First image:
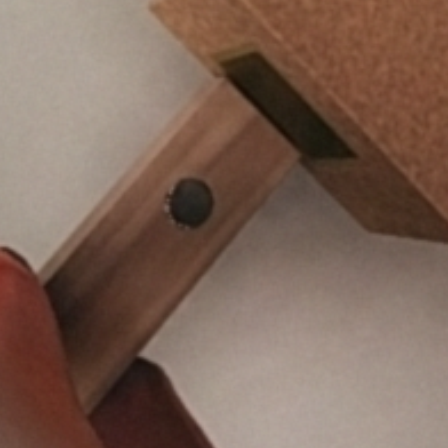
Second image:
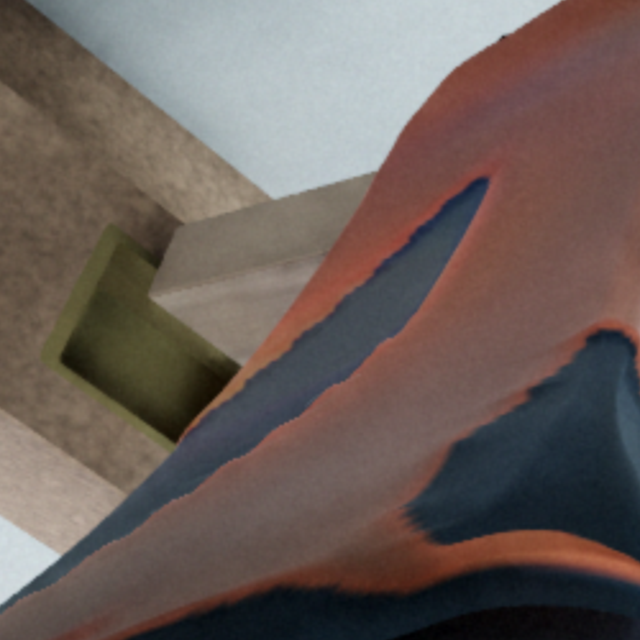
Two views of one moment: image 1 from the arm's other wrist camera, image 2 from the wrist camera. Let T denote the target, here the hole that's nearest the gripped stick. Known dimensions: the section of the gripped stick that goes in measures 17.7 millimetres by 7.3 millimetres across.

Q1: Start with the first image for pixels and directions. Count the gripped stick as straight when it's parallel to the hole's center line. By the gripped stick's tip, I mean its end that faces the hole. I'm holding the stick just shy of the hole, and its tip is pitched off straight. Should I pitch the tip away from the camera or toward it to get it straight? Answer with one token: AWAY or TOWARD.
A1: AWAY
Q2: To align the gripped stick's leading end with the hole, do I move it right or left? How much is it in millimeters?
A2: Right, 3.2 mm
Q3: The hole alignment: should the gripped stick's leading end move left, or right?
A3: Right
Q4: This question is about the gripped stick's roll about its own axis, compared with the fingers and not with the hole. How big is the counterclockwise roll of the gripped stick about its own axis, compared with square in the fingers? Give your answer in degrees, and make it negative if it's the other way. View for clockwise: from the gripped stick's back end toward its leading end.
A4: 6
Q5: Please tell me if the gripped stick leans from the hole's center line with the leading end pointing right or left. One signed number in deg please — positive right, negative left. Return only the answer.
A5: 2
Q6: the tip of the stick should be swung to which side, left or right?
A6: left
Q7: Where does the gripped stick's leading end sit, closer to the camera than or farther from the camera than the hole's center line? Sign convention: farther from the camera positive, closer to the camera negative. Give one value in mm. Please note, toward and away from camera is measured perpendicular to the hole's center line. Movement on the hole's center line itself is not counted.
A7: 5.2
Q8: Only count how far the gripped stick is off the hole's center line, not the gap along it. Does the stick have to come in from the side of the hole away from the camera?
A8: Yes
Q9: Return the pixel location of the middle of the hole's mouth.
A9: (287, 109)
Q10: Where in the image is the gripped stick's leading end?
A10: (254, 115)
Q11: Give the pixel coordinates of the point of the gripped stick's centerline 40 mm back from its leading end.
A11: (83, 317)
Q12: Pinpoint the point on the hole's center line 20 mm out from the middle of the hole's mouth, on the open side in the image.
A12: (206, 212)
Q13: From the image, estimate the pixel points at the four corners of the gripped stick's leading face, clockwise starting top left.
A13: (207, 77), (225, 75), (303, 154), (280, 152)
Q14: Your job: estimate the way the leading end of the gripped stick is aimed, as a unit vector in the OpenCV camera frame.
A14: [0.65, -0.74, 0.17]
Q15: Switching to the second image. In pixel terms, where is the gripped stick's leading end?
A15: (234, 316)
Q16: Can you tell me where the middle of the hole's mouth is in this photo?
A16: (184, 369)
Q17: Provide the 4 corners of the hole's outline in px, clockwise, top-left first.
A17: (118, 240), (300, 378), (247, 494), (57, 360)
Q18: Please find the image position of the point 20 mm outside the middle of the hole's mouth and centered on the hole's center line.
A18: (328, 358)
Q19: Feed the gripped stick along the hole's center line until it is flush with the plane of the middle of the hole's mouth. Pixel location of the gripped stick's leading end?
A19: (221, 317)
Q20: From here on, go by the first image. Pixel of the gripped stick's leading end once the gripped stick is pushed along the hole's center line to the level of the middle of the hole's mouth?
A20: (261, 106)
